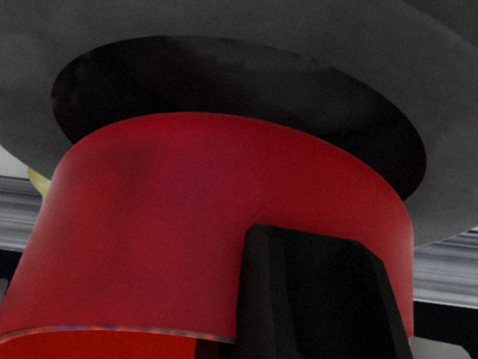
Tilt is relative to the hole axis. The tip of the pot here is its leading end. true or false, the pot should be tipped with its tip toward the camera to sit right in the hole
true
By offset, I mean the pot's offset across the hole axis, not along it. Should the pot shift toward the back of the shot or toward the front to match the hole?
Toward the front
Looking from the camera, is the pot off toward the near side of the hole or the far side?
Far side
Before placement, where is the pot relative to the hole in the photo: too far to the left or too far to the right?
It's too far to the right.
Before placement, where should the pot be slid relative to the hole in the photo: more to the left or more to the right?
It should be slid more to the left.
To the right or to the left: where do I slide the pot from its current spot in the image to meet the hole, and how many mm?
To the left, 1.9 mm
